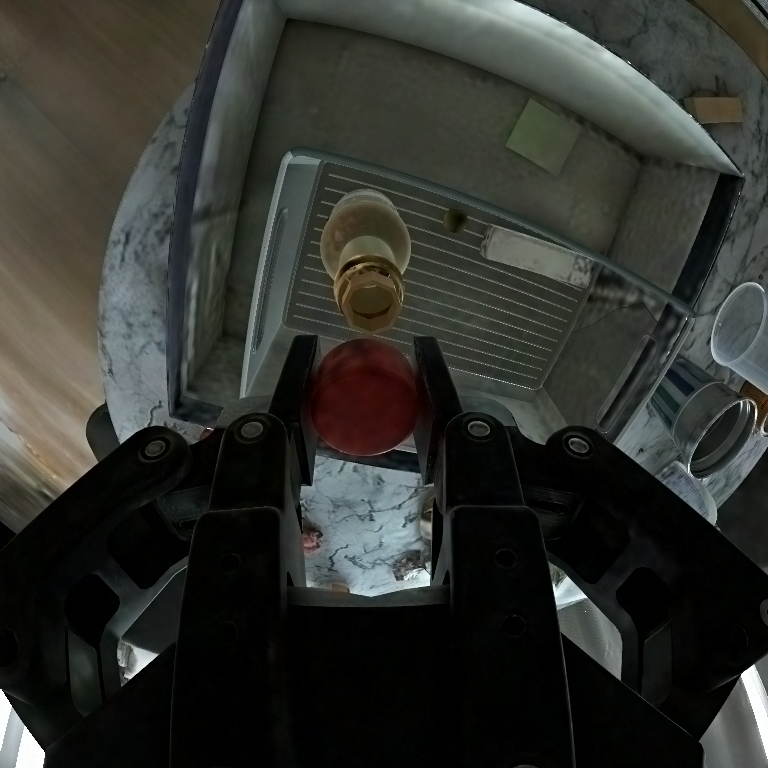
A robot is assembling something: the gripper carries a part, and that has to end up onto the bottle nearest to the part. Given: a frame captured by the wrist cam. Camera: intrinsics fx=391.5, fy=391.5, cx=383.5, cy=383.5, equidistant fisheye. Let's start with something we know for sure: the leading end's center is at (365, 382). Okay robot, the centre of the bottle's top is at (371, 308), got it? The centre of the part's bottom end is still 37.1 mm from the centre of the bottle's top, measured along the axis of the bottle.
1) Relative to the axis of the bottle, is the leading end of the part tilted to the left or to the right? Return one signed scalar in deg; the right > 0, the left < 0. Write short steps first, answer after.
Leading end at (365, 382)
10 mm back along its center line: (365, 406)
If it were straight, that would be at (365, 406)
The difference has a component of 0.1 px to the right
At about 4.42 px/mm, that's 0.1 / 4.42 = 0.0 mm
Its rear end leans asin(0.0 / 10) = 0° that way
Answer: 0

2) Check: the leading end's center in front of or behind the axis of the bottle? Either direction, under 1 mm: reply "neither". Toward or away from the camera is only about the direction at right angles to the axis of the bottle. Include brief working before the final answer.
Leading end at (365, 382), bottle at (371, 308)
Gap along the axis ≈ 37.1 mm
Pushed straight on, it lands at (363, 321)
Its miss has a component of 12.9 px away from the viewer
Scale that way ≈ 2.8 px/mm
Offset = 12.9 / 2.8 = 4.6 mm
Answer: behind

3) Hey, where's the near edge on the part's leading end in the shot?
(362, 338)

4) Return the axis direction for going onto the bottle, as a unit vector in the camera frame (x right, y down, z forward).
[-0.06, -0.54, 0.84]

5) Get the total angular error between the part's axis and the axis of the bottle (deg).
0°
